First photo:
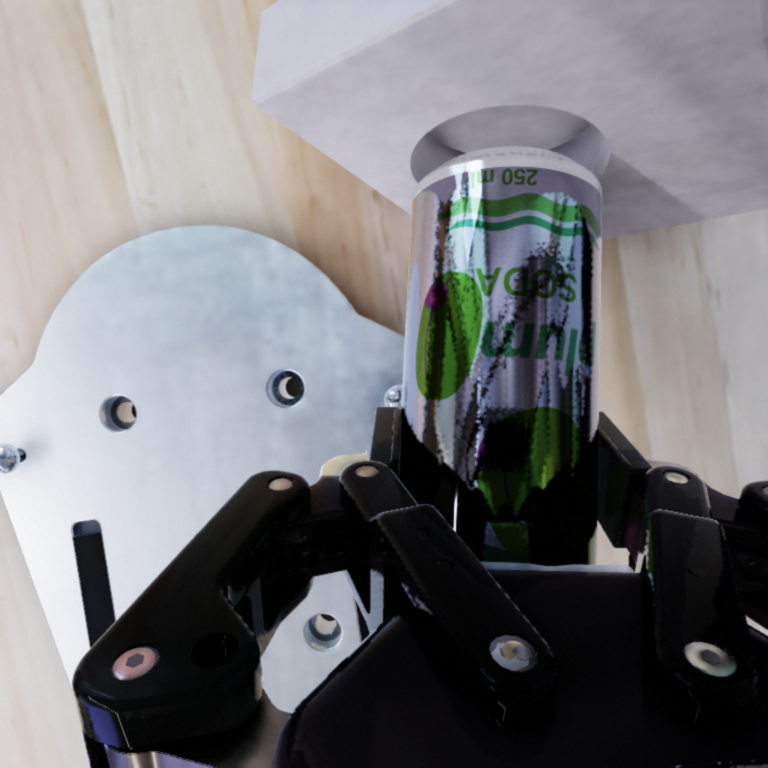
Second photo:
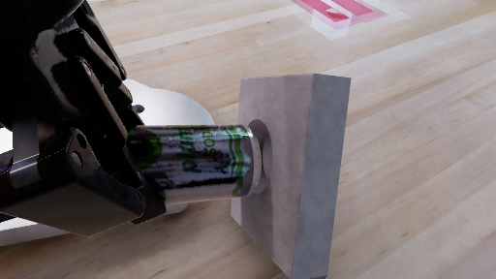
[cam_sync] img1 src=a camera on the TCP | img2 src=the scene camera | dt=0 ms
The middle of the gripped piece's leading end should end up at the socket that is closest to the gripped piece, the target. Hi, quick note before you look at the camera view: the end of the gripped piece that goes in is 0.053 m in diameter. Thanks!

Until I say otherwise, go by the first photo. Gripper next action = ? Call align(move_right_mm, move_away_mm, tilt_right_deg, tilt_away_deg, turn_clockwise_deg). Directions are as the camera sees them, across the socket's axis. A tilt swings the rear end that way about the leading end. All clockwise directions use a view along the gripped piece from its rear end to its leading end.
align(0.4, -3.7, 0, -4, 0)
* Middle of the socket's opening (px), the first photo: x=506, y=167
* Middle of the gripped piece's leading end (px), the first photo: x=504, y=184
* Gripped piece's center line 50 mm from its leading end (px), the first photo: x=498, y=355
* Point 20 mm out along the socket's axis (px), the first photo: x=503, y=233
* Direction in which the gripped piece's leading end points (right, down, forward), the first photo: [0.05, -0.99, 0.10]
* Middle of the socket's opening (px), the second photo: x=255, y=156
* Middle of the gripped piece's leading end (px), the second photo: x=249, y=159
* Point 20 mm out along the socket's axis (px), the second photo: x=229, y=156
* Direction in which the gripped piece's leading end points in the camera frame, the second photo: [0.93, -0.03, 0.37]
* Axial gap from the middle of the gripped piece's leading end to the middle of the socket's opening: 3 mm
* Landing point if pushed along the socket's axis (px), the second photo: x=253, y=159
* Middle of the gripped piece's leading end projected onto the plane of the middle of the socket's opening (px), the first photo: x=504, y=174
